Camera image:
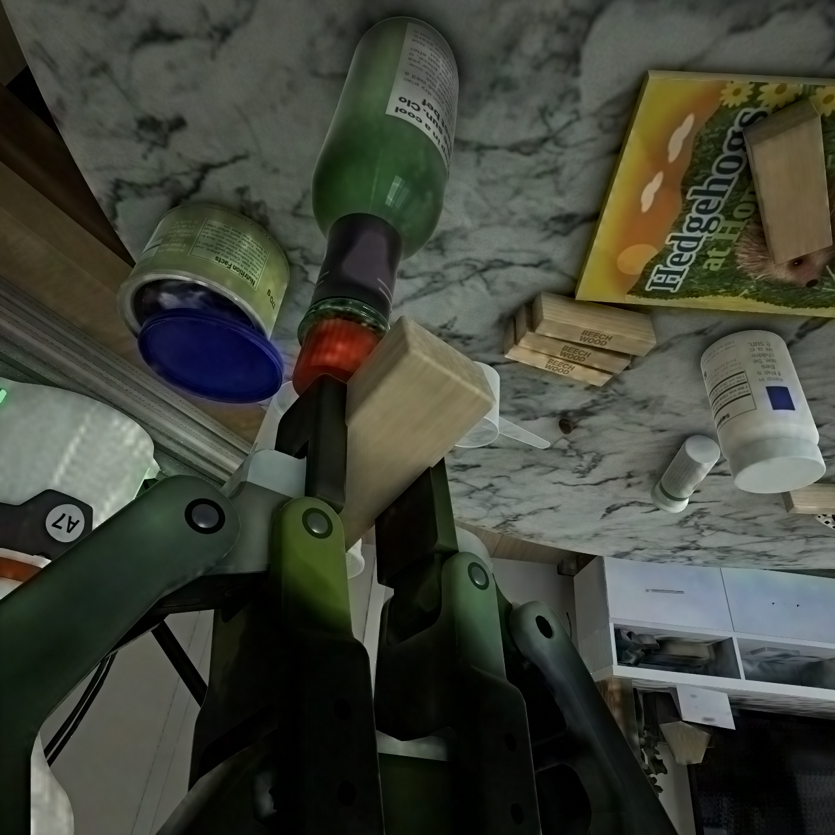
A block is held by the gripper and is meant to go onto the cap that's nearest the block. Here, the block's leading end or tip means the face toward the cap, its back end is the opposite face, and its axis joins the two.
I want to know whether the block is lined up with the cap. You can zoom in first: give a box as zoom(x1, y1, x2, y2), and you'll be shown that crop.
zoom(150, 180, 520, 550)
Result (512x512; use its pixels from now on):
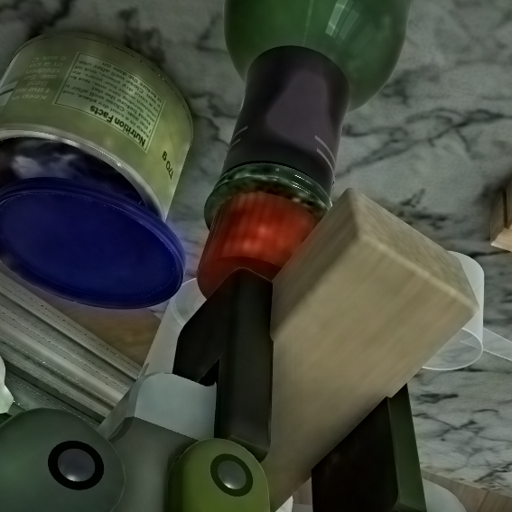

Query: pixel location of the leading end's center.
[279, 366]

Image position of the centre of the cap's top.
[253, 292]

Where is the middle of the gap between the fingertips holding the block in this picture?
[295, 339]

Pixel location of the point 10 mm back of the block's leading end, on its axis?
[281, 403]

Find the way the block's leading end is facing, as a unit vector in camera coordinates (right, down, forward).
[-0.14, -0.62, 0.77]

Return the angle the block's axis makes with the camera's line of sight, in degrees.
41

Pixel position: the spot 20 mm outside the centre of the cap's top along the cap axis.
[233, 380]

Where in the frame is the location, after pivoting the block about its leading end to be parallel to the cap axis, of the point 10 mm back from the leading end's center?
[270, 414]

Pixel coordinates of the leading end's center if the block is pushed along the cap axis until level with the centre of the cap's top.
[292, 297]

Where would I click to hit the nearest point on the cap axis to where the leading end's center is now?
[237, 360]

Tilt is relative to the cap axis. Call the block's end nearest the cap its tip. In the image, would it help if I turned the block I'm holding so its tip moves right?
Yes

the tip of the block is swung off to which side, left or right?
left

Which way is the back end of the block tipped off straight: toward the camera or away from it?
The back end is tipped toward the camera.

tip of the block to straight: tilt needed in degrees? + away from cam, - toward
-21°
